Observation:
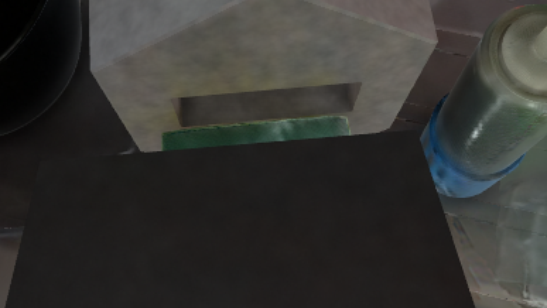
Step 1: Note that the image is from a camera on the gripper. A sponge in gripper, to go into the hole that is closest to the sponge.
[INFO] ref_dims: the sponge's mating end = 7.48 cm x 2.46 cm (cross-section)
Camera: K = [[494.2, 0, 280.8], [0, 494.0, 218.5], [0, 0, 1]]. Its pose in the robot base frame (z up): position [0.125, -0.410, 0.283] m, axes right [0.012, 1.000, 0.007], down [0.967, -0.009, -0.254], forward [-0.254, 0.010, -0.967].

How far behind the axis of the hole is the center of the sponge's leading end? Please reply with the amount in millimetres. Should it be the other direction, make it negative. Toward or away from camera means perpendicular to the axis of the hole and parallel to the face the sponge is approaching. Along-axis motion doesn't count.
1.8
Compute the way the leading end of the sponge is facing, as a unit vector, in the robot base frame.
[-0.99, -0.10, 0.13]
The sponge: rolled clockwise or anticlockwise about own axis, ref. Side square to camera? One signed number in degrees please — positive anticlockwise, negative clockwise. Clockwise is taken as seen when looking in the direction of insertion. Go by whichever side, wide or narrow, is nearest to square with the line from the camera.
-2.5
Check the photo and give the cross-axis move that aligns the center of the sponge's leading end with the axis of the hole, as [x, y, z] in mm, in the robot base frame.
[-0.7, 6.3, 1.9]
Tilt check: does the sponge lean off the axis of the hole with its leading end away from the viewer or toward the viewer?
Toward
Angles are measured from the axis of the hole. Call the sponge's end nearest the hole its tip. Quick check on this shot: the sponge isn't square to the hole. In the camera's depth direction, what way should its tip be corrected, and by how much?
Away from the camera, 7.2°
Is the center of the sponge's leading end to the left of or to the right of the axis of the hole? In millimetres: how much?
Left, 6.4 mm
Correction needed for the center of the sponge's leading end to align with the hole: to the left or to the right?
Right
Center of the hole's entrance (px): [267, 105]
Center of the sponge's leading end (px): [255, 130]
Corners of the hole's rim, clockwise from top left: [170, 98], [362, 81], [351, 111], [181, 127]
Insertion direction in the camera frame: [-0.11, -0.96, 0.25]
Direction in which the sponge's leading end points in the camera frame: [-0.11, -0.99, 0.13]
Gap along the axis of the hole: 9.8 mm
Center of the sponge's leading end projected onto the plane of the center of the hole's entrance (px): [252, 109]
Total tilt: 7.2°
